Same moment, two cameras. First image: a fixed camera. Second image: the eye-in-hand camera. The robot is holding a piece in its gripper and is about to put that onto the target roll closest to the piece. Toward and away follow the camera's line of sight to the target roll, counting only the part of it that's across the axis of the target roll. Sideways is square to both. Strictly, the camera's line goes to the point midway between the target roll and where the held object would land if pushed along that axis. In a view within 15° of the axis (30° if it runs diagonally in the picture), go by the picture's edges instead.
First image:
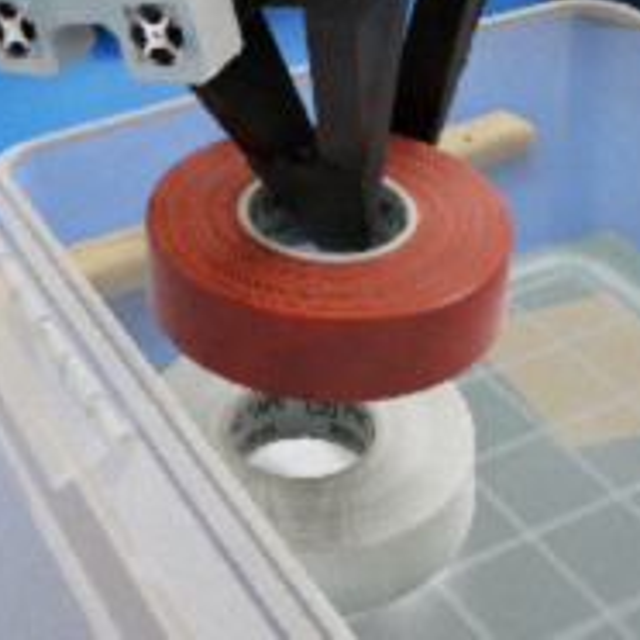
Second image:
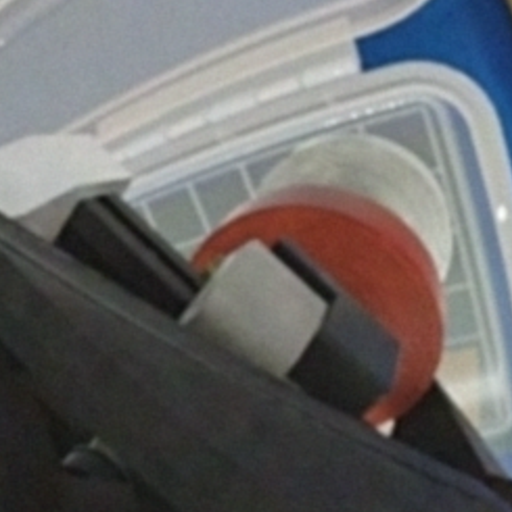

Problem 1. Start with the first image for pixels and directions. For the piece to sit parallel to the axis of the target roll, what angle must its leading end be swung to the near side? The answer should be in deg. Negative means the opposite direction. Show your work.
Leading end at (325, 287)
10 mm back along its center line: (326, 244)
If it were straight, that would be at (323, 244)
The difference has a component of 0.5 px to the near side
At about 2.7 px/mm, that's 0.5 / 2.7 = 0.2 mm
Its rear end leans asin(0.2 / 10) = 1° that way, so its leading end points to the far side
Final answer: 1

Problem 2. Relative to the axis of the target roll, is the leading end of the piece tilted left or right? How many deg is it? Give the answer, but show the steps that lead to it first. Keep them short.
Leading end at (325, 287)
10 mm back along its center line: (326, 244)
If it were straight, that would be at (323, 244)
The difference has a component of 2.6 px right
At about 4.99 px/mm, that's 2.6 / 4.99 = 0.5 mm
Its rear end leans asin(0.5 / 10) = 3° that way, so its leading end points left
Final answer: 3° left

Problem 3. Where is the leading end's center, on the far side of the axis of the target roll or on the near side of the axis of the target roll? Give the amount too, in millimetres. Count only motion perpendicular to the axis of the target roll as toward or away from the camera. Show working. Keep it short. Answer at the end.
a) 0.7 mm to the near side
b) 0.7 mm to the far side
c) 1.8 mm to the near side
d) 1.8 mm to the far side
The first image: leading end at (325, 287), target roll at (301, 424)
The second image: leading end at (318, 303), target roll at (345, 243)
Let g be the gap along the axis, d the offset away from the first image's camera, and s the offset to the right in the first image
s ≈ 5.8 mm
In the first image it looks 26.5 mm out along the axis: 0.78 g + 0.63 d - 0.01 s = 26.5
In the second image it looks -0.8 mm across the axis (right is positive): 0.99 d + 0.17 s = -0.8
Solving: g = 35.5 mm, d = -1.8 mm
Final answer: c
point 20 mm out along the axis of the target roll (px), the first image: (298, 346)
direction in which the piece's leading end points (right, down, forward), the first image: [0.01, 0.93, 0.37]
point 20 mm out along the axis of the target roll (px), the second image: (336, 266)
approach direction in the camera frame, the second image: [0.10, -0.48, 0.87]
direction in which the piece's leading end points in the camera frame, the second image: [0.13, -0.52, 0.84]
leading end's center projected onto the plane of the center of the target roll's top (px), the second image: (337, 257)
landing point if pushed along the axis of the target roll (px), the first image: (328, 430)
